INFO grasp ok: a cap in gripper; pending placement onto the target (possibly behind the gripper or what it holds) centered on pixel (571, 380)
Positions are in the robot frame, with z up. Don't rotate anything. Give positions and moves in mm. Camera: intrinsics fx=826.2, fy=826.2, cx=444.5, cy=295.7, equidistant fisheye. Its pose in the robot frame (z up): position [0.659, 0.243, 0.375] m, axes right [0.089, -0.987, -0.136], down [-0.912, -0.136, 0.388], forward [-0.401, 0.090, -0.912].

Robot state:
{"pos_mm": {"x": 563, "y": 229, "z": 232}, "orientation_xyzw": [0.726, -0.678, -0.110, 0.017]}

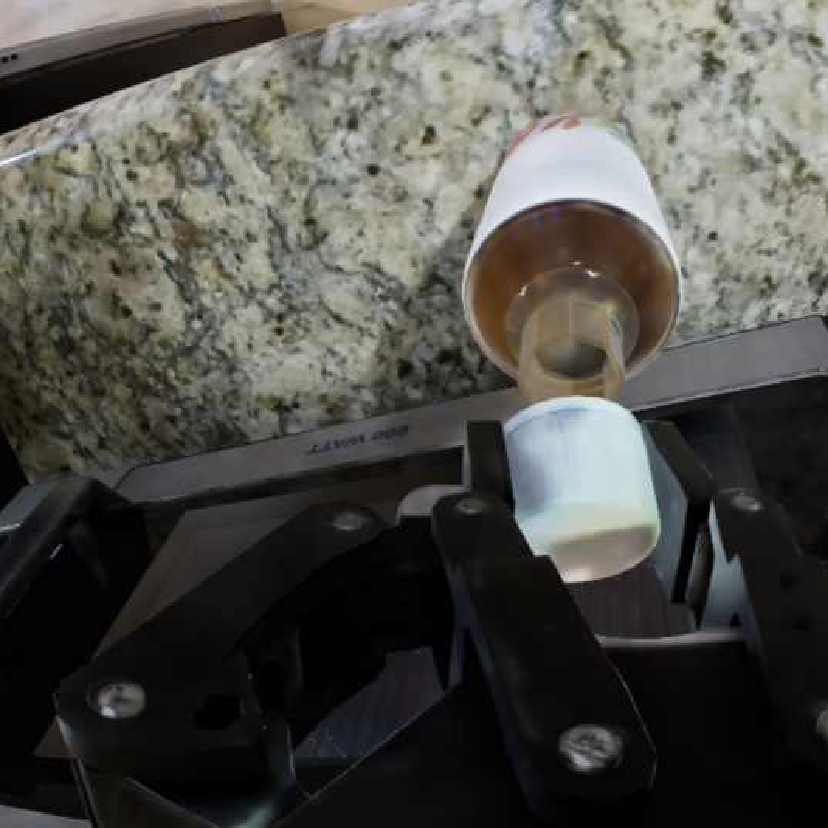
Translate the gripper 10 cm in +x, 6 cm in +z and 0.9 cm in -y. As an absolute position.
{"x": 663, "y": 220, "z": 292}
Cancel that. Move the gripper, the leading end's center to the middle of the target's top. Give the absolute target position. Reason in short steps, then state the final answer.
Now at {"x": 563, "y": 229, "z": 232}
Move by {"x": 0, "y": 0, "z": -28}
x: 563 + 0 = 563
y: 229 + 0 = 229
z: 232 - 28 = 204
Answer: {"x": 563, "y": 229, "z": 204}
